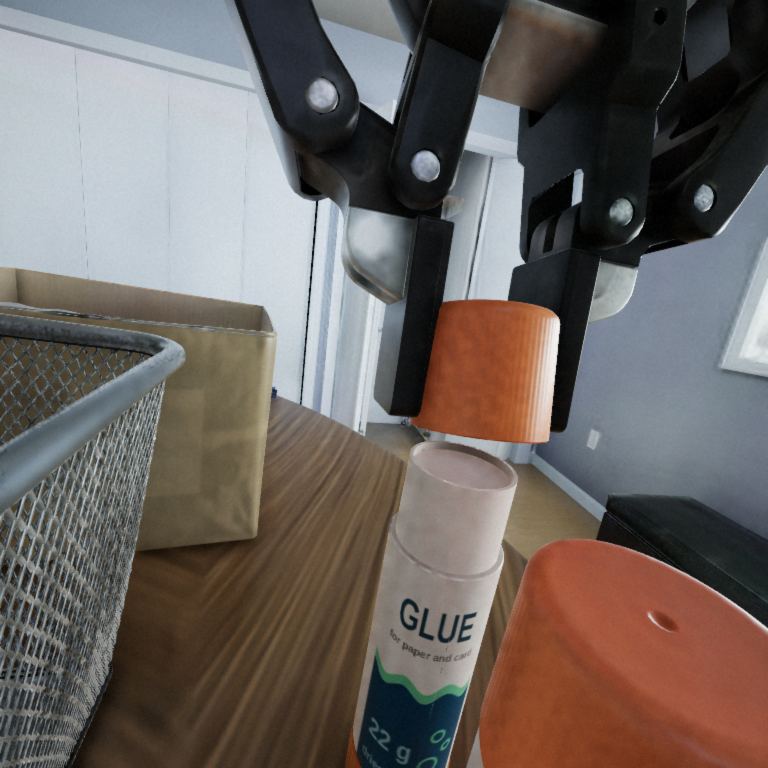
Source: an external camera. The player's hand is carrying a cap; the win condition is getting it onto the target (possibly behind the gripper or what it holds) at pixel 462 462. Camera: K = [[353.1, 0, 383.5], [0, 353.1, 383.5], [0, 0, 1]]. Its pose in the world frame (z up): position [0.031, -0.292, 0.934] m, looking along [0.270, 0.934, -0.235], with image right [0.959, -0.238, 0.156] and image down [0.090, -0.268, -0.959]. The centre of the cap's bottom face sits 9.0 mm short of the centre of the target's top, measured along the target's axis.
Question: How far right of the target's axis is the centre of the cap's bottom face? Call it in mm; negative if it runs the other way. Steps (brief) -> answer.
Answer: Leading end at (476, 430), target at (462, 462)
Gap along the axis ≈ 9.0 mm
Pushed straight on, it lands at (466, 469)
Its miss has a component of 5.7 px right
Scale that way ≈ 4.72 px/mm
Offset = 5.7 / 4.72 = 1.2 mm
=> 1.2

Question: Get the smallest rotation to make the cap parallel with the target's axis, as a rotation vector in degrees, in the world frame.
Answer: [14, -1, 0]

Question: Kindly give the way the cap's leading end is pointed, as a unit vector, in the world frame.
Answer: [-0.01, -0.24, -0.97]

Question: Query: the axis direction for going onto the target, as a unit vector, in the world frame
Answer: [0.00, 0.00, -1.00]

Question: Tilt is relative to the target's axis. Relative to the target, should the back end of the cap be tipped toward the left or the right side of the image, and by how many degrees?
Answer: Toward the right side, 7 degrees

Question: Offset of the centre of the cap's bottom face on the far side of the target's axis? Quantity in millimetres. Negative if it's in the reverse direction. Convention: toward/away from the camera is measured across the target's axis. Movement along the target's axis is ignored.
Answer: -3.1

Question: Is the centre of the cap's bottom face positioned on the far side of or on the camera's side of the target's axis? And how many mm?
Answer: 3.1 mm to the camera's side

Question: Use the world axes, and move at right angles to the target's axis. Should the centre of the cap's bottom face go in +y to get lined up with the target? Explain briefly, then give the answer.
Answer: Move right ≈ -1.2 mm, along [0.85, -0.53, 0.00]
Move away from the camera ≈ 3.1 mm, along [0.53, 0.85, 0.00]
y: -1.2 × -0.53 + 3.1 × 0.85 = 3.3 mm
=> Yes

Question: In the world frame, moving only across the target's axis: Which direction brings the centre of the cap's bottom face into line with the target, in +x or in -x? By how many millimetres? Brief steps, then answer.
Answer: Move right ≈ -1.2 mm, along [0.85, -0.53, 0.00]
Move away from the camera ≈ 3.1 mm, along [0.53, 0.85, 0.00]
x: -1.2 × 0.85 + 3.1 × 0.53 = 0.6 mm
=> 0.6 mm +x

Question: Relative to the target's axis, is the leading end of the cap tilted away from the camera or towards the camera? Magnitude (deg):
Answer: 12° towards
